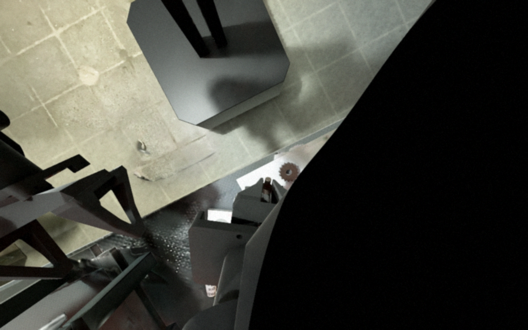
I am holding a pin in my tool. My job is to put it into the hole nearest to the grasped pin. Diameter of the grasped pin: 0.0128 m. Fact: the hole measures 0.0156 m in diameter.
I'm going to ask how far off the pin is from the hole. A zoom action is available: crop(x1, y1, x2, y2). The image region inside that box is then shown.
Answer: crop(220, 140, 320, 240)
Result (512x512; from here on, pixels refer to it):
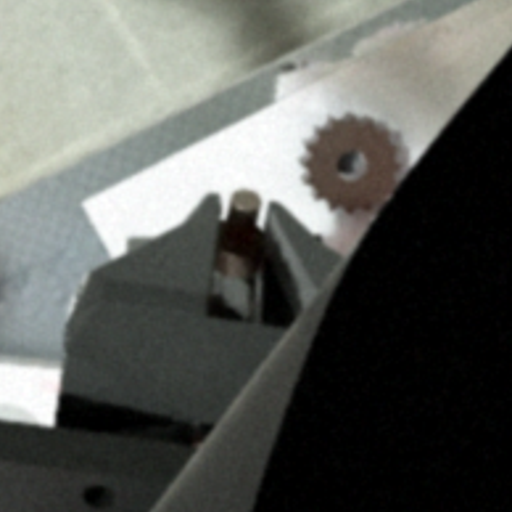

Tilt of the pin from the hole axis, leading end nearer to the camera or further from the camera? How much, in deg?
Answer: 0°

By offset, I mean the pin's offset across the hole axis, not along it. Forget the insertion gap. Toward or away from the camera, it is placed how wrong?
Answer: Too much toward the camera

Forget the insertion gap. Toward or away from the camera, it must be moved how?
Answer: Away from the camera

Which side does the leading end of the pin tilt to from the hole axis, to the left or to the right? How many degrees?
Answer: Left, 1°

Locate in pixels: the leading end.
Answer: [234, 258]

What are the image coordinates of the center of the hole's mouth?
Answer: [224, 298]

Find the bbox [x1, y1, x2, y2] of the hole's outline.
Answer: [194, 275, 254, 323]

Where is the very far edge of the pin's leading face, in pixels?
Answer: [237, 239]

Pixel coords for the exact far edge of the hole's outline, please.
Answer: [228, 276]

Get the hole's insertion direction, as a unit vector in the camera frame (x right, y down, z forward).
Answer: [-0.12, 0.78, 0.61]

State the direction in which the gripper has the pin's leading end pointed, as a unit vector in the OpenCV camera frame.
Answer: [-0.13, 0.78, 0.62]

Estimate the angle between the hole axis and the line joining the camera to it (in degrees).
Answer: 41°

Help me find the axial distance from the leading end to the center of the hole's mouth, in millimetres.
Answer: 18.6 mm

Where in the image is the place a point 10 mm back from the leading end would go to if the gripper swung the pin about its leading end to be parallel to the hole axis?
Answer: [239, 228]

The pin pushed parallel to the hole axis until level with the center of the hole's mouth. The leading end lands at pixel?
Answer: [224, 308]
